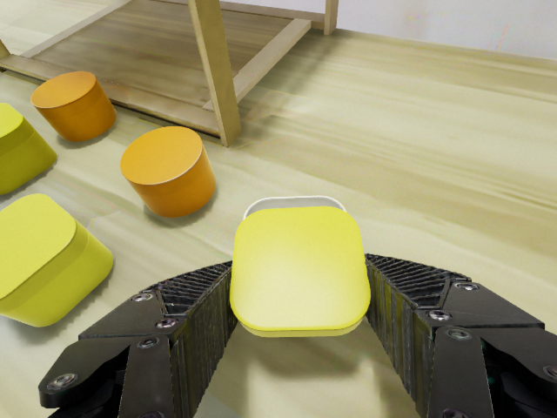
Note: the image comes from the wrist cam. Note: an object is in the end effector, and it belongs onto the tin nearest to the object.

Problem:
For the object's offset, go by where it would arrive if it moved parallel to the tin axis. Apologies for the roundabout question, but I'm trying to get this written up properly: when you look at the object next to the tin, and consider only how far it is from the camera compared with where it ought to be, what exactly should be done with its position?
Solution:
Move it farther from the camera

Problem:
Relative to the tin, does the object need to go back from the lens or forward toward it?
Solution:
Back from the lens, 17.3 mm.
